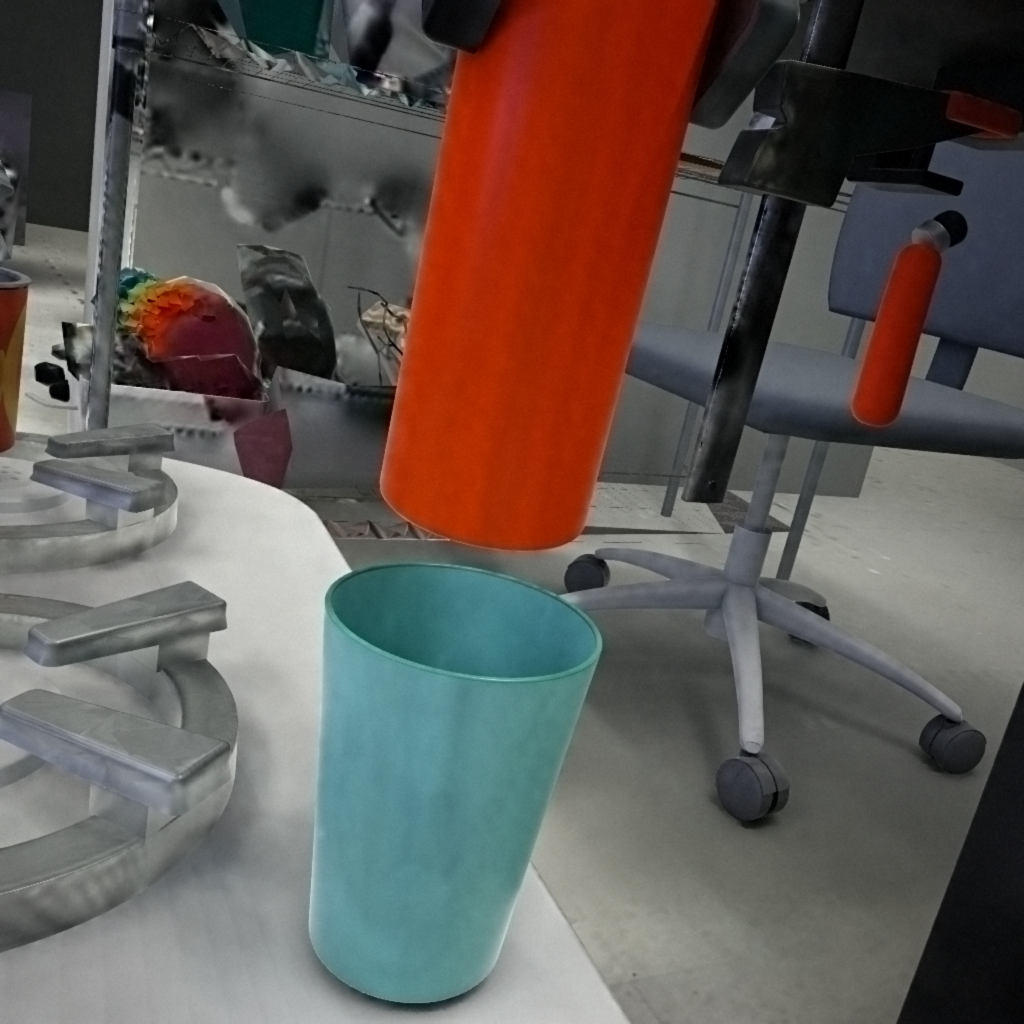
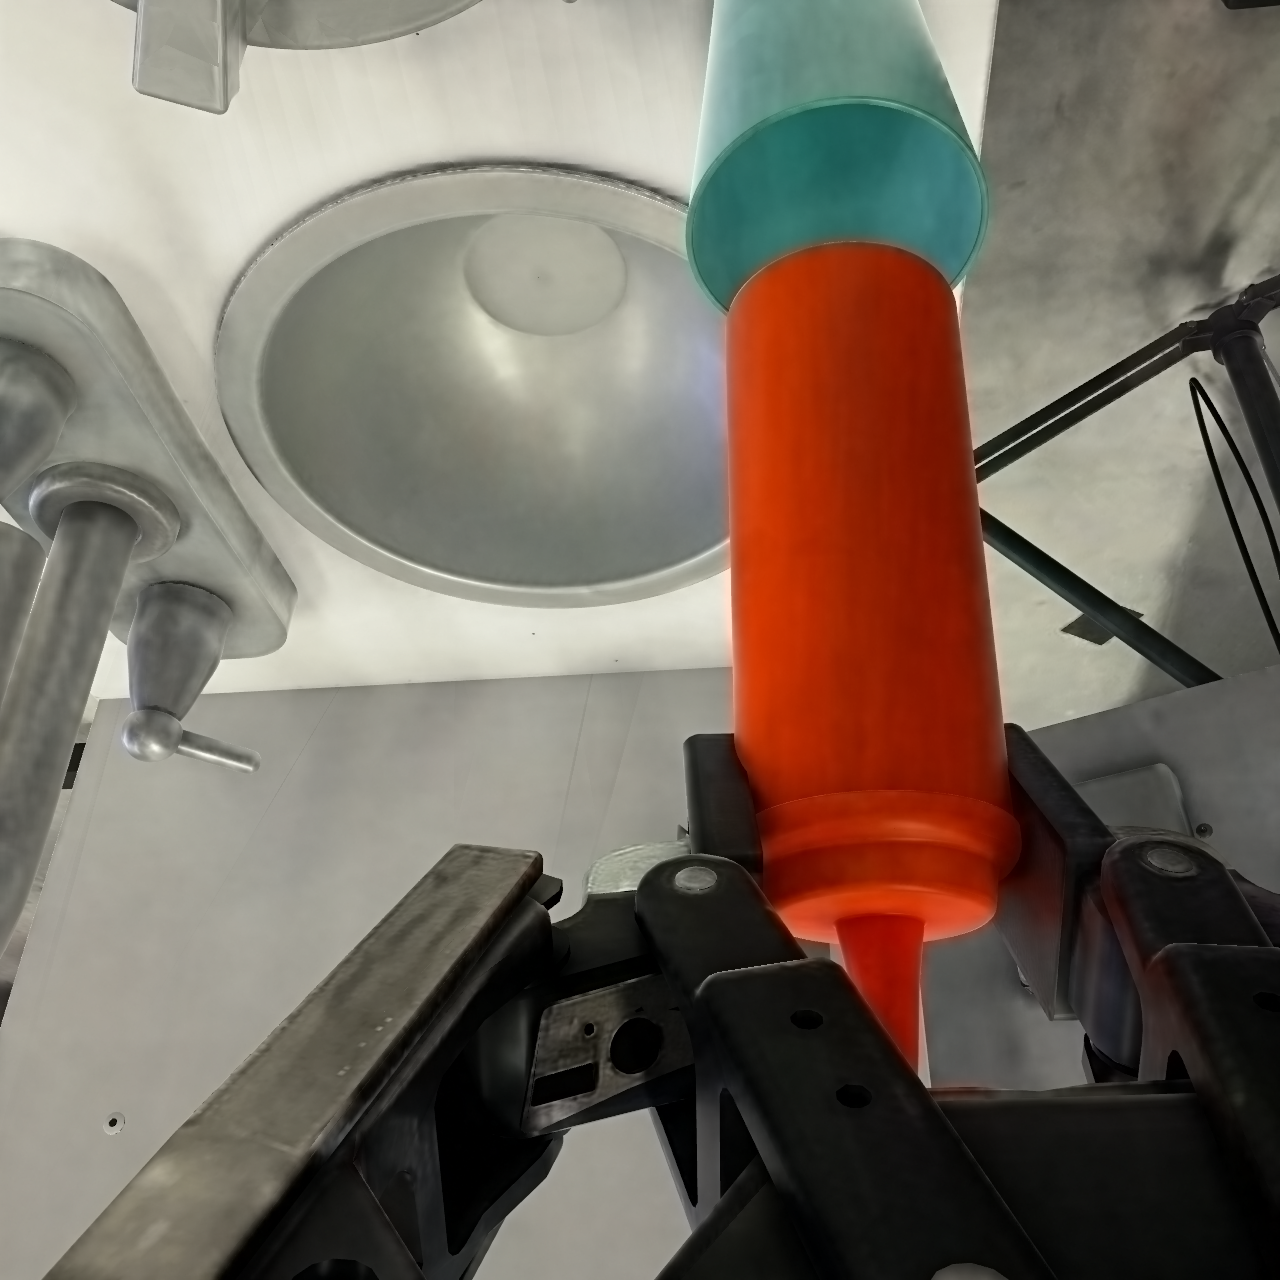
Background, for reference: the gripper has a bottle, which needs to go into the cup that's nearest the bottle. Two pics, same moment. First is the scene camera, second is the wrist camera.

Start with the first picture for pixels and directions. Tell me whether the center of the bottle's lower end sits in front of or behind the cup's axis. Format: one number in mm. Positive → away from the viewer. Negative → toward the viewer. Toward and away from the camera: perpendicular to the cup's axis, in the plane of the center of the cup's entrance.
-0.4
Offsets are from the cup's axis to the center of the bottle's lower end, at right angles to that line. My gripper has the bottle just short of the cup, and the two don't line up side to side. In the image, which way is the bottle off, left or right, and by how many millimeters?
Left, 0.7 mm
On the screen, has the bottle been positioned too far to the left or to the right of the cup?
It has been positioned too far to the left.
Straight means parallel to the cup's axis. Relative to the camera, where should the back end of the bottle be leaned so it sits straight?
Away from the camera
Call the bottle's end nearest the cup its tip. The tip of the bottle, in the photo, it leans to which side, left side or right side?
left
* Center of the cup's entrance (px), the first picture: [465, 614]
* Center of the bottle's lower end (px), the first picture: [482, 506]
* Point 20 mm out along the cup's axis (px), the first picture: [486, 505]
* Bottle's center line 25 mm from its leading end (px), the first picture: [513, 363]
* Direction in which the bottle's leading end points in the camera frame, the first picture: [-0.21, 0.90, 0.38]
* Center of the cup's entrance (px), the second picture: [835, 234]
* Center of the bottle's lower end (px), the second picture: [839, 320]
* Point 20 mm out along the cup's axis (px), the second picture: [844, 320]
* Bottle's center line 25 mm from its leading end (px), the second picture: [848, 454]
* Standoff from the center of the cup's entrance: 19.9 mm
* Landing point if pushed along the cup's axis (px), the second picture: [830, 235]
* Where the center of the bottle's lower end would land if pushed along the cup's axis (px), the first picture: [461, 614]
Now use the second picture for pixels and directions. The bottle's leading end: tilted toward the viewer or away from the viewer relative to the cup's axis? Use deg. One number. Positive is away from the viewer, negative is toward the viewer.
-6
